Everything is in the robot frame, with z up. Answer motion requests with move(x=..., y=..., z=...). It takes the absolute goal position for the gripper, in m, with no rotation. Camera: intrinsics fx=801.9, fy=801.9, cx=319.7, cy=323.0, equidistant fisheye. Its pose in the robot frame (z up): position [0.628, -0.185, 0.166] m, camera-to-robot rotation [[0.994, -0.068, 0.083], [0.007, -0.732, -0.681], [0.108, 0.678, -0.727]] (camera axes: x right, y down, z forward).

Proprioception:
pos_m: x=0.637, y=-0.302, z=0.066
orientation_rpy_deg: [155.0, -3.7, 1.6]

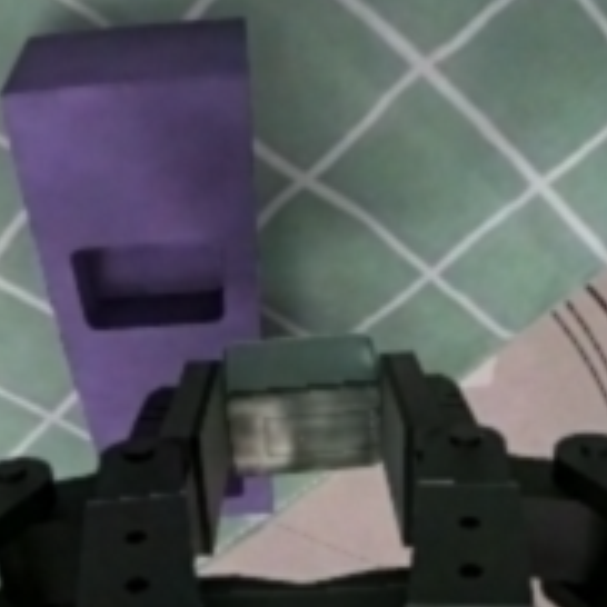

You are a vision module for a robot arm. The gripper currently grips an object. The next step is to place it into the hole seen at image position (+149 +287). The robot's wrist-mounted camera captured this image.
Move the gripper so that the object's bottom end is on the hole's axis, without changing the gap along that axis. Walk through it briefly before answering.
Now at x=0.637, y=-0.302, z=0.066
Move by x=-0.031, y=0.011, z=0.000
x: 0.637 - 0.031 = 0.606
y: -0.302 + 0.011 = -0.291
z: 0.066 + 0.000 = 0.066
So: move(x=0.606, y=-0.291, z=0.066)
